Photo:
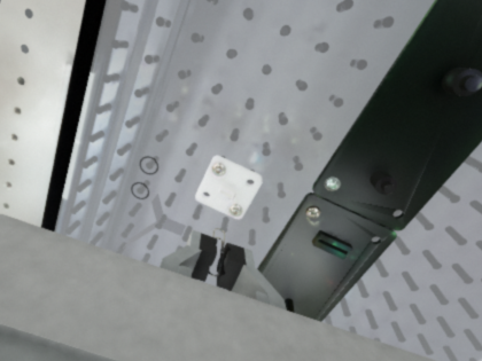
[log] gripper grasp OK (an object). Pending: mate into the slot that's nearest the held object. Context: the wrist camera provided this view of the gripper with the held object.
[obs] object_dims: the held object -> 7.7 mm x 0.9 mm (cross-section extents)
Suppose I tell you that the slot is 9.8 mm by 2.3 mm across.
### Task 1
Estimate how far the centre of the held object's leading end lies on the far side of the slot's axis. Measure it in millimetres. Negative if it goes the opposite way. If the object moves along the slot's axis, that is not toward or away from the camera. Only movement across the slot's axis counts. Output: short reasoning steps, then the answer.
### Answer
Leading end at [219, 228], slot at [226, 194]
Gap along the axis ≈ 33.0 mm
Pushed straight in, it lands at [226, 201]
Its miss has a component of 7.3 px to the far side
Scale that way ≈ 1.2 px/mm
Offset = 7.3 / 1.2 = 6.1 mm
Answer: 6.1
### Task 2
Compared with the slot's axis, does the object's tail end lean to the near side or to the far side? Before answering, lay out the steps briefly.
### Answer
If it were straight, the object would be seen about 37° from end-on
It's seen about 44° from end-on
Its tail end leans 44 - 37 = 7° to the far side, so its leading end points to the near side
Answer: far side
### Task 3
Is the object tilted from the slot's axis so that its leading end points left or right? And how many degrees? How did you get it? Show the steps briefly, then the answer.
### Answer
Leading end at [219, 228]
30 mm back along its center line: [214, 268]
If it were straight, that would be at [211, 262]
The difference has a component of 4.4 px right
At about 1.92 px/mm, that's 4.4 / 1.92 = 2.3 mm
Its tail end leans asin(2.3 / 30) = 4° that way, so its leading end points left
Answer: left, 4 degrees
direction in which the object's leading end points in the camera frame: [0.12, -0.48, 0.87]
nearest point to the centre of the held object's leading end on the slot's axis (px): [220, 220]
